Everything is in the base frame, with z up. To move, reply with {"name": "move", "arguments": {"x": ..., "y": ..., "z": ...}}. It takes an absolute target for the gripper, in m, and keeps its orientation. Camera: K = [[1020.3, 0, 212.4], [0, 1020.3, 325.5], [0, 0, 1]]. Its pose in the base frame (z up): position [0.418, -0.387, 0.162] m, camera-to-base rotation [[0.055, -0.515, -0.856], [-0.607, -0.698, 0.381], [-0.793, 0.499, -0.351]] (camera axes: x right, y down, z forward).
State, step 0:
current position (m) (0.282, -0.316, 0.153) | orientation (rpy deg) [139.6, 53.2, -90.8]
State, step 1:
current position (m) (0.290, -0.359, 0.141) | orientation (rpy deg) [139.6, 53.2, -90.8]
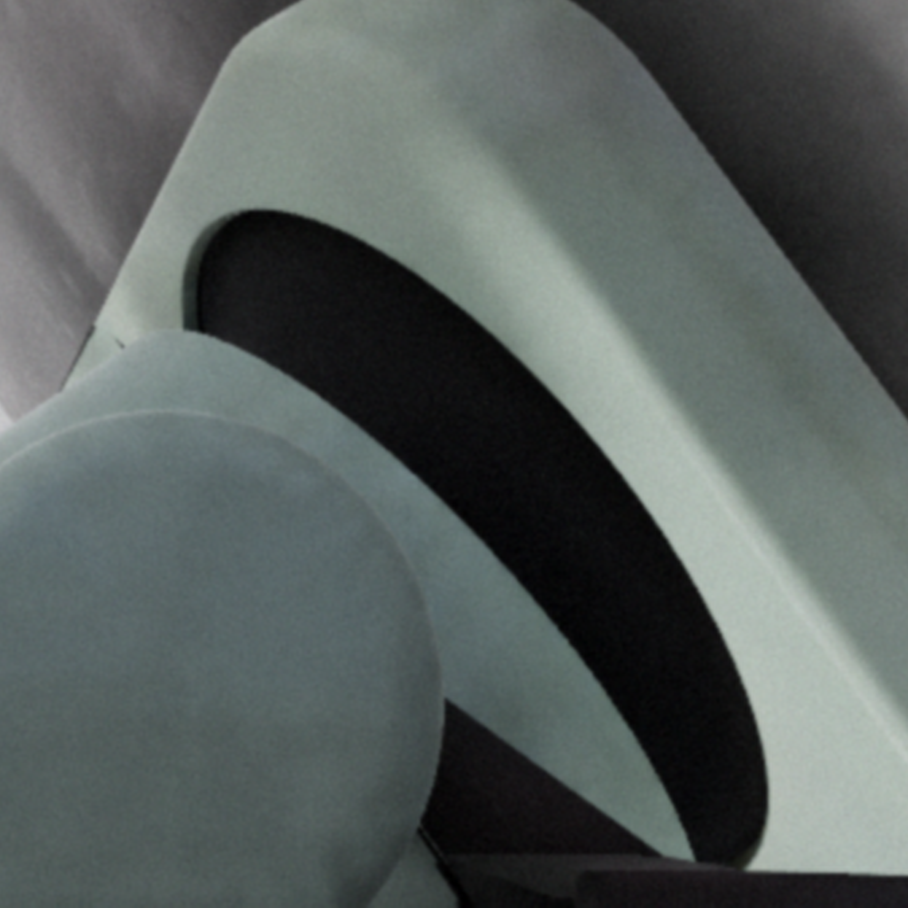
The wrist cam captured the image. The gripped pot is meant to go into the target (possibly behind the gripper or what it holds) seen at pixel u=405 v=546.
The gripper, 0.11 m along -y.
{"name": "move", "arguments": {"x": 0.290, "y": -0.469, "z": 0.141}}
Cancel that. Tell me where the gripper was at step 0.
(0.282, -0.316, 0.153)
